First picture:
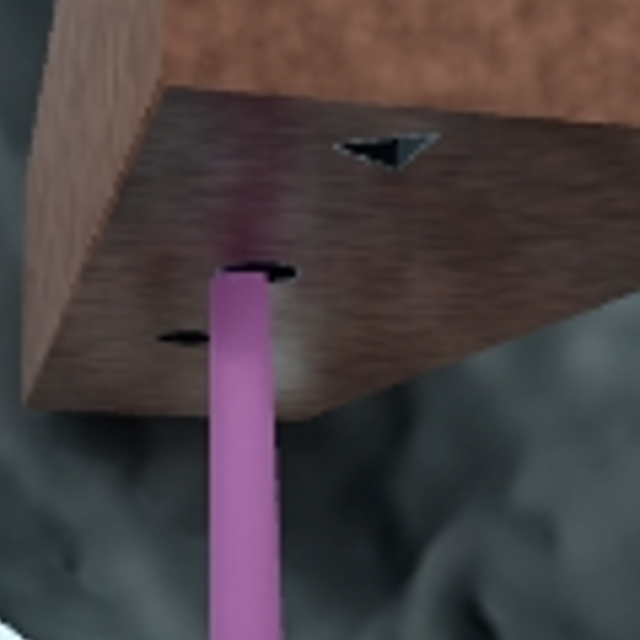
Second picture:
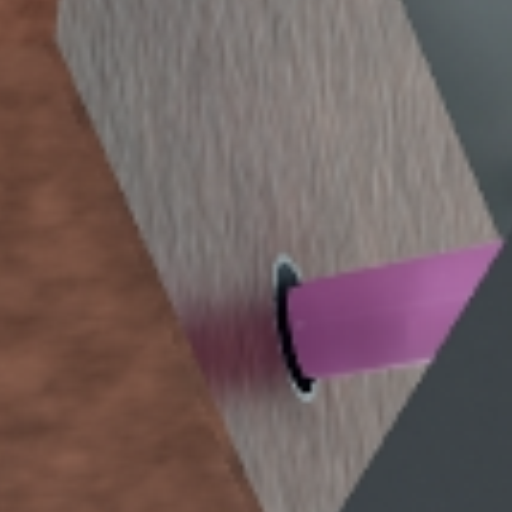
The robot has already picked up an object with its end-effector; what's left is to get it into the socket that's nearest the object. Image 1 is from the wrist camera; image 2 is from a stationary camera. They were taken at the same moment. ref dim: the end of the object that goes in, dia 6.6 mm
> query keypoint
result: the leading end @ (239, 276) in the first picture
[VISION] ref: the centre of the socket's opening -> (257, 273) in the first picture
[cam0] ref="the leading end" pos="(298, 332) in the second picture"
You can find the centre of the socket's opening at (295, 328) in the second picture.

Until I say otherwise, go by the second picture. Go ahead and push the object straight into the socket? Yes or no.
No. Swing the object's back end 5° nearer to the camera, pivoting on its leading end. Shift the object 2.7 mm further from the camera. Then push it straight in.
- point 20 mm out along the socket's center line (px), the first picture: (250, 488)
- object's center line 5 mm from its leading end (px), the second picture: (388, 316)
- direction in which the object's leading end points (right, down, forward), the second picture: [-0.97, 0.18, 0.18]
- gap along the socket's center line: 0.8 mm
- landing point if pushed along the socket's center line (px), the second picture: (283, 335)
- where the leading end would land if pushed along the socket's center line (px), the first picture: (239, 267)
